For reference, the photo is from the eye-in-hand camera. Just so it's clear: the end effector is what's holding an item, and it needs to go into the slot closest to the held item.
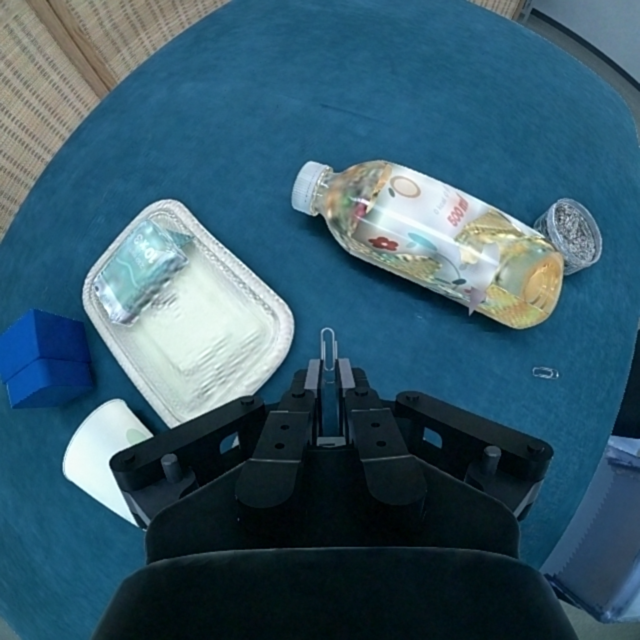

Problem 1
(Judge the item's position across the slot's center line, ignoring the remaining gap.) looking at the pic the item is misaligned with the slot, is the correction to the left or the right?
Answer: to the left
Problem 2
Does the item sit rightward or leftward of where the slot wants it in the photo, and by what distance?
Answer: Rightward, 2 mm
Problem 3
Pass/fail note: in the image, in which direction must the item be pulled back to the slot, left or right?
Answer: Left
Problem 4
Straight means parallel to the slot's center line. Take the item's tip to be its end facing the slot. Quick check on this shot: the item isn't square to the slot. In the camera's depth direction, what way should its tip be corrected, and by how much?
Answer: Away from the camera, 12°
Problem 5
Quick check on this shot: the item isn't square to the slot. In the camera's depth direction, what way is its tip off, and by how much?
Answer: Toward the camera, 12°
